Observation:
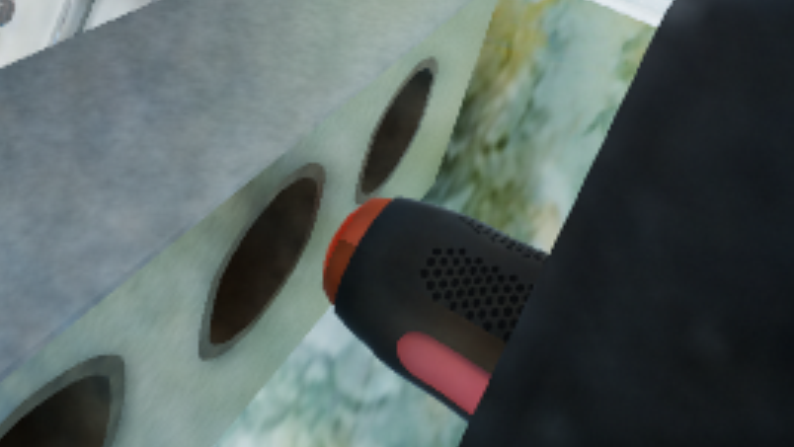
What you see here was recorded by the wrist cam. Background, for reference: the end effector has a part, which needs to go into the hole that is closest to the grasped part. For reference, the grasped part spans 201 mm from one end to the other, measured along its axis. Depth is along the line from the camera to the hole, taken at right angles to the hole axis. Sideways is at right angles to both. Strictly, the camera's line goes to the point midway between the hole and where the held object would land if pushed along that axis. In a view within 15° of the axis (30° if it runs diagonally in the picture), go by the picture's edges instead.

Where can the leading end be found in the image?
(338, 237)
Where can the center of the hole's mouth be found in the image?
(266, 259)
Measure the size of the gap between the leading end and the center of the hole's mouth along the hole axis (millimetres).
5.4
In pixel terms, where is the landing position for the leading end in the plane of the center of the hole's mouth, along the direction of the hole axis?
(313, 223)
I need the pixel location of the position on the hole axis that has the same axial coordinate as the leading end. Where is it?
(294, 275)
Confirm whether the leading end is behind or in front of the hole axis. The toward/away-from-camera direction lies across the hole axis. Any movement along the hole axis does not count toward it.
Behind
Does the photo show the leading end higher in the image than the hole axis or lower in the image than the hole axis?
Higher
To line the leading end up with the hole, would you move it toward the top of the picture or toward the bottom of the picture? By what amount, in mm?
8.9 mm down
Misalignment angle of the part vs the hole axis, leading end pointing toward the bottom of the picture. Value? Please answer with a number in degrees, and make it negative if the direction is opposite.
-0.7
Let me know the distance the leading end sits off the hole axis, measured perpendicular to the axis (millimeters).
16.3
